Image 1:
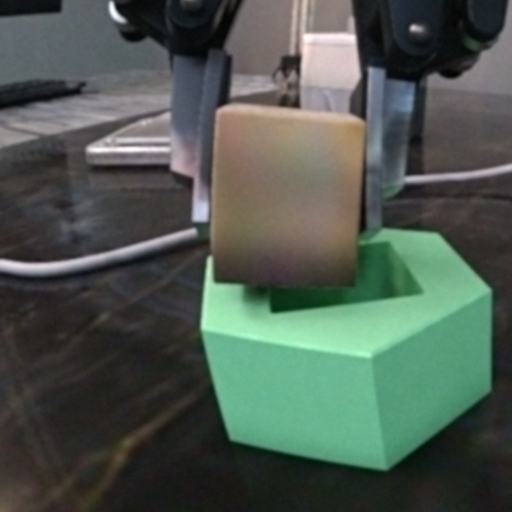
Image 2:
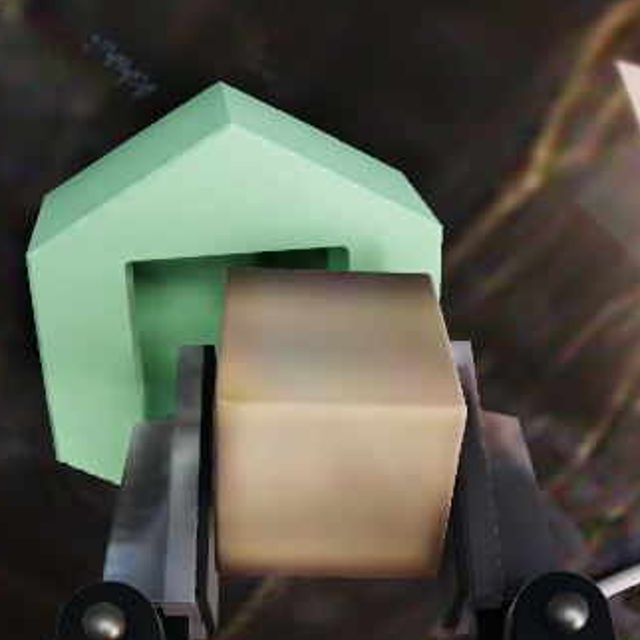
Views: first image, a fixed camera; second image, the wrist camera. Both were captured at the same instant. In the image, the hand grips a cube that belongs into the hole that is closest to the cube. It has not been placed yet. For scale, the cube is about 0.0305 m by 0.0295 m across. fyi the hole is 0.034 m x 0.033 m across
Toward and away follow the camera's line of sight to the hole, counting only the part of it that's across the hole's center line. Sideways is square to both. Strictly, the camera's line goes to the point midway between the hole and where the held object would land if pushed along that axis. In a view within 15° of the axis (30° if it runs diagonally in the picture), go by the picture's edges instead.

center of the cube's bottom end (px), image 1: (283, 266)
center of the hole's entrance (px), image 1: (336, 272)
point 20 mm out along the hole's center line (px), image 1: (332, 188)
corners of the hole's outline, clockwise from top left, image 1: (263, 253), (389, 240), (426, 294), (270, 314)
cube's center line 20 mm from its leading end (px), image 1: (286, 176)
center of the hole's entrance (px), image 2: (242, 351)
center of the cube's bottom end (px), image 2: (324, 351)
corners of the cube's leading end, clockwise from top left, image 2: (225, 264), (432, 270), (411, 428), (225, 424)
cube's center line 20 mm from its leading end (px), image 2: (329, 432)
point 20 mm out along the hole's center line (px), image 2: (254, 417)
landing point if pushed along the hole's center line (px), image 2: (320, 341)
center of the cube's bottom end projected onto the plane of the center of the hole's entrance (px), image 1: (285, 279)
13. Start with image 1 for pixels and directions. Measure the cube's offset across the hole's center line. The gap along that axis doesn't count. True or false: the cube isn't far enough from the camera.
True
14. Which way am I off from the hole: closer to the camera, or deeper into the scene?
Closer to the camera.
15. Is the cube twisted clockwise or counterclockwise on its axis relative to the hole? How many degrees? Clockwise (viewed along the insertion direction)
3.3 deg clockwise
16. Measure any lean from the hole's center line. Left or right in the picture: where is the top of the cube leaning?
Right
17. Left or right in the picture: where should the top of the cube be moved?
Left
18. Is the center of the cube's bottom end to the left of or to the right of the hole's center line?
left
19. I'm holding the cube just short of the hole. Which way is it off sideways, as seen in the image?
Left.
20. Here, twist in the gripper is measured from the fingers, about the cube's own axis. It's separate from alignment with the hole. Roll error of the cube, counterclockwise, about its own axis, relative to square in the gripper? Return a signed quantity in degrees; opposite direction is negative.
-3.0
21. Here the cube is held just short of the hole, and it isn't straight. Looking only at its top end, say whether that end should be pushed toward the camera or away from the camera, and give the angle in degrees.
Toward the camera, 6.1°
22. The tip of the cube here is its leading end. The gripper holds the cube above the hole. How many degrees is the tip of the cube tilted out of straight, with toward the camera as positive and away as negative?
+6.1°
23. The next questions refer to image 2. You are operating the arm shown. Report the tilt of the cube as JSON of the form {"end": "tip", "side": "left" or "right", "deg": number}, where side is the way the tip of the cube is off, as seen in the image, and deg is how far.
{"end": "tip", "side": "right", "deg": 7.8}
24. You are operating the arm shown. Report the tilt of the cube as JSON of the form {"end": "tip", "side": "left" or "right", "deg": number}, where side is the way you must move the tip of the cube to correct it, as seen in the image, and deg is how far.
{"end": "tip", "side": "left", "deg": 7.8}
